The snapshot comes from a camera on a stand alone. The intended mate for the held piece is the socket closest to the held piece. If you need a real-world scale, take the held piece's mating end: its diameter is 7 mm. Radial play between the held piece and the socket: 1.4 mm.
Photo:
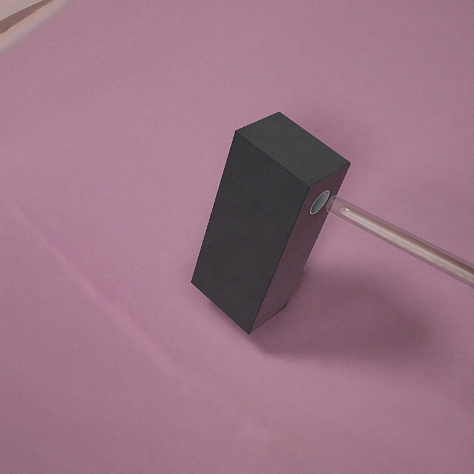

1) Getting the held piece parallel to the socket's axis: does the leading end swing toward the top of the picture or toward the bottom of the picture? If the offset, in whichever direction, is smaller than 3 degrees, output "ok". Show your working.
Leading end at (330, 202)
50 mm back along its center line: (455, 266)
If it were straight, that would be at (442, 287)
The difference has a component of 24.5 px toward the top of the picture
At about 2.99 px/mm, that's 24.5 / 2.99 = 8.2 mm
Its back end leans asin(8.2 / 50) = 9° that way, so its leading end points toward the bottom of the picture
Final answer: Up
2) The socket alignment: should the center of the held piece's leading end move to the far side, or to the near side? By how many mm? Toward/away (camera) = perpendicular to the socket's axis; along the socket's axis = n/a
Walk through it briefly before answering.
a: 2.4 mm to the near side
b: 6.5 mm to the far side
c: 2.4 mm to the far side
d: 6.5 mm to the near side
Leading end at (330, 202), socket at (319, 202)
Gap along the axis ≈ 5.3 mm
Pushed straight in, it lands at (319, 194)
Its miss has a component of 5.5 px to the near side
Scale that way ≈ 0.85 px/mm
Offset = 5.5 / 0.85 = 6.5 mm
Final answer: b
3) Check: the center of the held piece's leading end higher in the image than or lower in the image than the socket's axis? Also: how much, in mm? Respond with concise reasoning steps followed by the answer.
Leading end at (330, 202), socket at (319, 202)
Gap along the axis ≈ 5.3 mm
Pushed straight in, it lands at (319, 194)
Its miss has a component of 6.0 px toward the top of the picture
Scale that way ≈ 2.69 px/mm
Offset = 6.0 / 2.69 = 2.2 mm
Final answer: Higher, 2.2 mm
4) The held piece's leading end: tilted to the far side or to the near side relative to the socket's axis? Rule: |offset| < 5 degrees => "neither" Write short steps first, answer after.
If it were straight, the held piece would be seen about 72° from end-on
It's seen about 71° from end-on
Its back end leans 72 - 71 = 1° to the near side, so its leading end points to the far side
Final answer: neither
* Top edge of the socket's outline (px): (327, 192)
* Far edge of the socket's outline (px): (323, 204)
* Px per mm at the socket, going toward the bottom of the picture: 2.7
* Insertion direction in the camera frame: [-0.71, -0.60, 0.37]
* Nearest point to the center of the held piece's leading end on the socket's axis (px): (330, 210)
